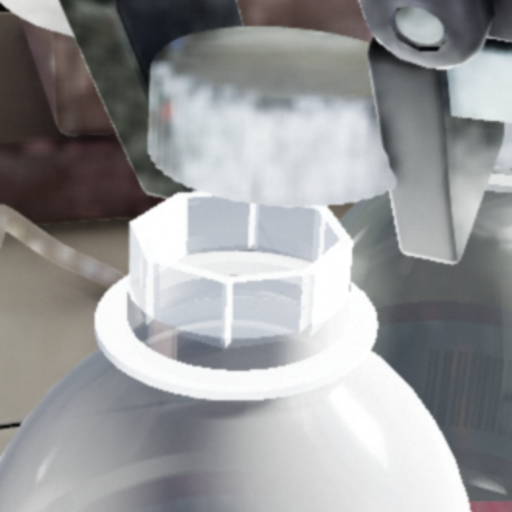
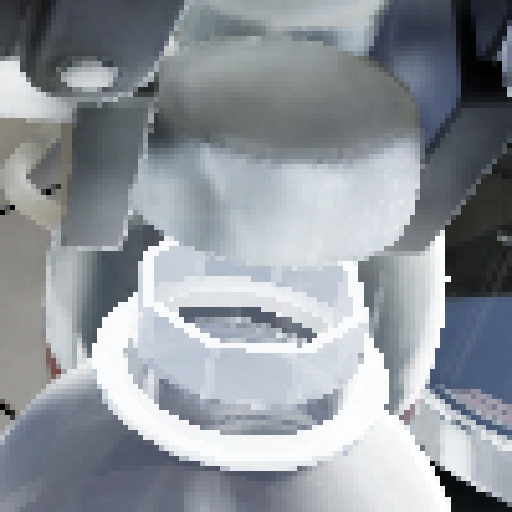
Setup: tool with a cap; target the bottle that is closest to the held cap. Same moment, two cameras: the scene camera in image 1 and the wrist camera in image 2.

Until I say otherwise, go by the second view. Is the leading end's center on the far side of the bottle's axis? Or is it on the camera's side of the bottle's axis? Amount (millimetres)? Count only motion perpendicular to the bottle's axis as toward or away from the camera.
7.1 mm to the far side

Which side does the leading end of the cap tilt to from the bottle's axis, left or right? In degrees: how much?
0 degrees

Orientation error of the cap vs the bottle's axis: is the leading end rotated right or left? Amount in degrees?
0 degrees
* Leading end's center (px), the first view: (283, 154)
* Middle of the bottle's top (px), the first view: (242, 230)
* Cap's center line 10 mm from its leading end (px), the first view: (288, 72)
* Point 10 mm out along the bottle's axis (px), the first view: (245, 148)
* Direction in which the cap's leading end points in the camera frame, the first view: [-0.13, 0.92, 0.38]
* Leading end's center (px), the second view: (265, 190)
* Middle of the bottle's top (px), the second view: (251, 282)
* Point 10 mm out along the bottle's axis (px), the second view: (265, 203)
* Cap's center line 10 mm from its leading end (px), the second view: (278, 106)
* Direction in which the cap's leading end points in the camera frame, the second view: [0.00, 0.81, 0.59]
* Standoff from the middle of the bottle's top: 7.1 mm
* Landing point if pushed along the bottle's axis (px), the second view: (256, 245)
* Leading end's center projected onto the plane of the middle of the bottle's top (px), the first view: (280, 210)

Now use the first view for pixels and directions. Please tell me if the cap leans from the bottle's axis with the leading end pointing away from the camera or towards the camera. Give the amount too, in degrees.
1 degree towards
